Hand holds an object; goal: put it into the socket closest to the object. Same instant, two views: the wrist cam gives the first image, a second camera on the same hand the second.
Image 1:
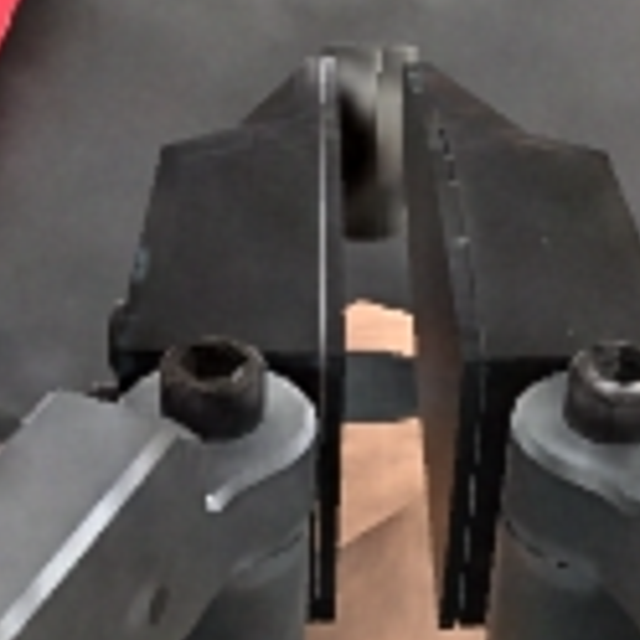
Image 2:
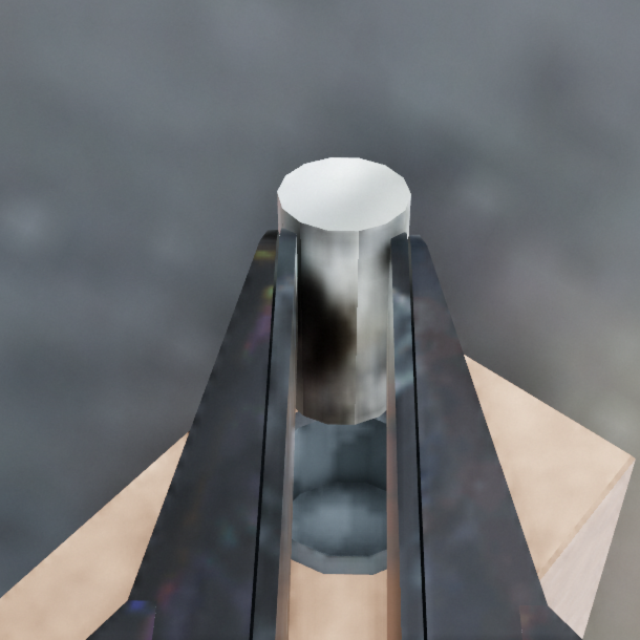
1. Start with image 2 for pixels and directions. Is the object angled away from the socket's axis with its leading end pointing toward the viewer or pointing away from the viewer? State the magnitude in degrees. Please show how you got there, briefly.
If it were straight, the object would be seen about 39° from end-on
It's seen about 47° from end-on
Its tail end leans 47 - 39 = 8° away from the viewer, so its leading end points toward the viewer
Answer: 8 deg toward
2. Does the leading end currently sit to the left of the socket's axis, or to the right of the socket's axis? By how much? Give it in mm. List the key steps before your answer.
Leading end at [341, 383], socket at [349, 482]
Gap along the axis ≈ 16.9 mm
Pushed straight in, it lands at [340, 507]
Its miss has a component of 8.5 px to the left
Scale that way ≈ 11.47 px/mm
Offset = 8.5 / 11.47 = 0.7 mm
Answer: 0.7 mm left
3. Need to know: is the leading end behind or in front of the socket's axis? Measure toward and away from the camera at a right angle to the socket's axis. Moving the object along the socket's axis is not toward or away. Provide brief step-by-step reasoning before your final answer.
Image 2: leading end at [341, 383], socket at [349, 482]
Image 1: leading end at [364, 232], socket at [367, 384]
Let g be the gap along the axis, d the offset away from image 2's camera, and s the offset to the right in image 2
s ≈ -0.7 mm
In image 2 it looks 7.5 mm out along the axis: 0.56 g + 0.83 d = 7.5
In image 1 it looks 14.4 mm out along the axis: 0.91 g + 0.41 d + 0.02 s = 14.4
Solving: g = 16.9 mm, d = -2.4 mm
Answer: In front
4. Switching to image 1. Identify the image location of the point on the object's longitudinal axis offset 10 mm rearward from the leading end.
[366, 128]
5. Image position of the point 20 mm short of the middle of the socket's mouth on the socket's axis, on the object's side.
[372, 194]
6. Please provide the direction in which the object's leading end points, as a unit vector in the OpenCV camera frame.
[0.00, 1.00, -0.02]
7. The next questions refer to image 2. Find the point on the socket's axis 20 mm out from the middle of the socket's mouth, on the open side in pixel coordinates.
[352, 332]
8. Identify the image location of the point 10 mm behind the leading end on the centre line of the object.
[343, 281]
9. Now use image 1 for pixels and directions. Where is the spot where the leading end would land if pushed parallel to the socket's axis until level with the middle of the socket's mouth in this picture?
[360, 394]
